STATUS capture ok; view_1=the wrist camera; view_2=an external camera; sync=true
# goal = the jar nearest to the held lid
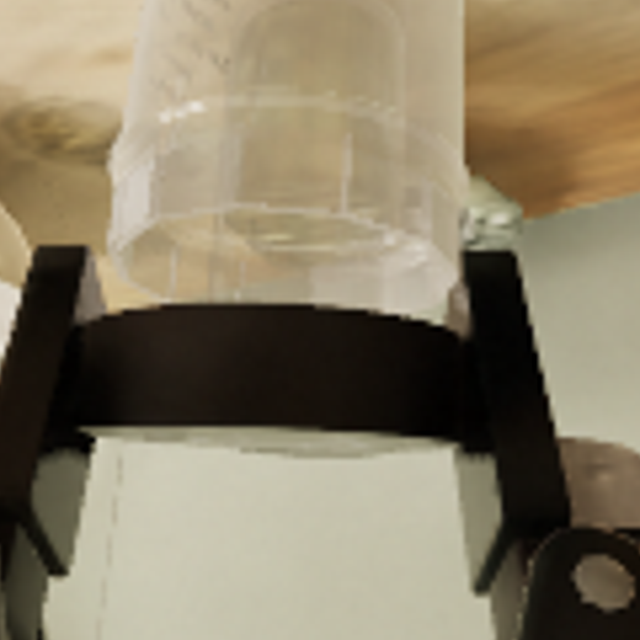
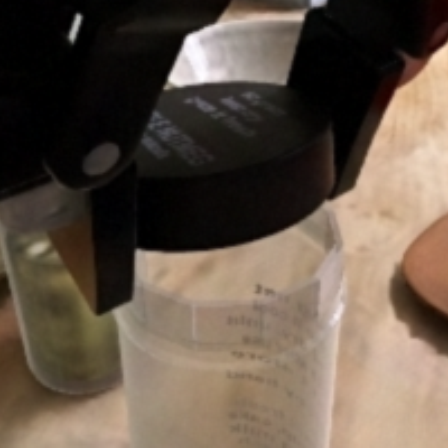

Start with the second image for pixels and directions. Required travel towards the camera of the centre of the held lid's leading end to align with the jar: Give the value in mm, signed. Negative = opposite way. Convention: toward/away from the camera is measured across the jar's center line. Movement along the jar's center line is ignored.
+7

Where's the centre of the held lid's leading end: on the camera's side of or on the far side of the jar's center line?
far side

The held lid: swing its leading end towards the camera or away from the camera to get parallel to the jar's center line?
away

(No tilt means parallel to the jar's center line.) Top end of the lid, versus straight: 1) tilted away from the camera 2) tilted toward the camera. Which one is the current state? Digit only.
1

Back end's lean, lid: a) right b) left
b

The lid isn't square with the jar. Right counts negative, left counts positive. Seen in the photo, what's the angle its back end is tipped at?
4°
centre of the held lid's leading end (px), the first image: (272, 340)
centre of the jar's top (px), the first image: (279, 279)
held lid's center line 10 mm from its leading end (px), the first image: (270, 415)
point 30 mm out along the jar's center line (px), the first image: (265, 521)
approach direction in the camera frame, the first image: [0.07, -0.94, 0.34]
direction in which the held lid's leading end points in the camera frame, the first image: [0.04, -0.97, 0.24]
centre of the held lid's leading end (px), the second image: (206, 183)
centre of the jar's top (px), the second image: (228, 227)
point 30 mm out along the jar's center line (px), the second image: (222, 84)
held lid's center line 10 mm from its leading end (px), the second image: (200, 137)
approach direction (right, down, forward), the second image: [0.02, 0.90, 0.44]
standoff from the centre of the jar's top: 6 mm
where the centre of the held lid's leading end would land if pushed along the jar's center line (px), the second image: (208, 207)
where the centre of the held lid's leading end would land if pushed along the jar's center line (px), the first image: (275, 299)
